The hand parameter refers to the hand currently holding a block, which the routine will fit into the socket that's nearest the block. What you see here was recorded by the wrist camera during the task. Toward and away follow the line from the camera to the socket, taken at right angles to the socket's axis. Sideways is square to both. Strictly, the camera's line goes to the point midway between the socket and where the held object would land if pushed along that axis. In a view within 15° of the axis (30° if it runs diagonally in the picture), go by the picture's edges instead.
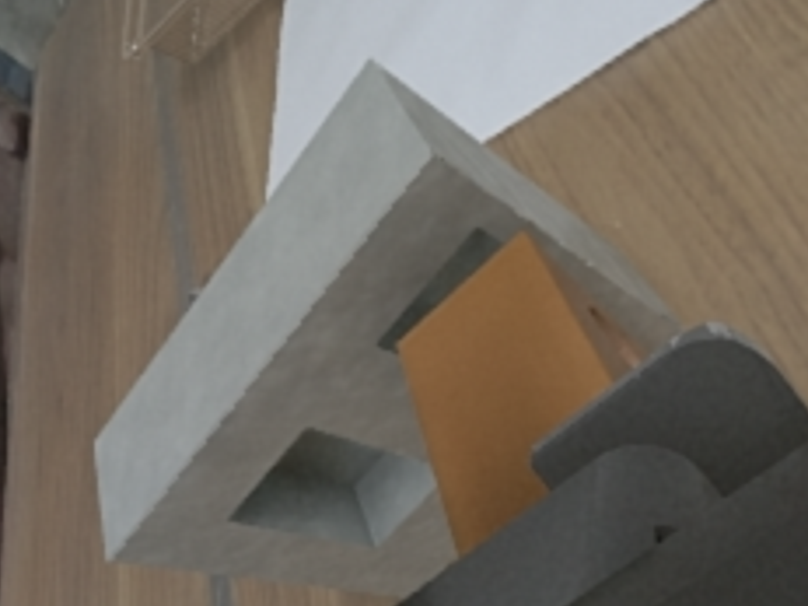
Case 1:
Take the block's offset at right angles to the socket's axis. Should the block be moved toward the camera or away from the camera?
away from the camera

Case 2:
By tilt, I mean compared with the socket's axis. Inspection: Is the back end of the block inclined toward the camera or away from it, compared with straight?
The back end is inclined 8.4° toward the camera.

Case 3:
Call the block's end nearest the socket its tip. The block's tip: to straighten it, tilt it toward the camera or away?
Toward, by 8.4°.

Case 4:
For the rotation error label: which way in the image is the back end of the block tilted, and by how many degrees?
Left, 3.8°

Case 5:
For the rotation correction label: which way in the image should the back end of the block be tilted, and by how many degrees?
Right, 3.8°

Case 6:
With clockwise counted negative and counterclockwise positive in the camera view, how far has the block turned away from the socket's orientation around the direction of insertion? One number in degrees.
-7.0°

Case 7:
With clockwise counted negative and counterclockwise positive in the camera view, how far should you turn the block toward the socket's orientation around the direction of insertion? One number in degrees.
+7.0°
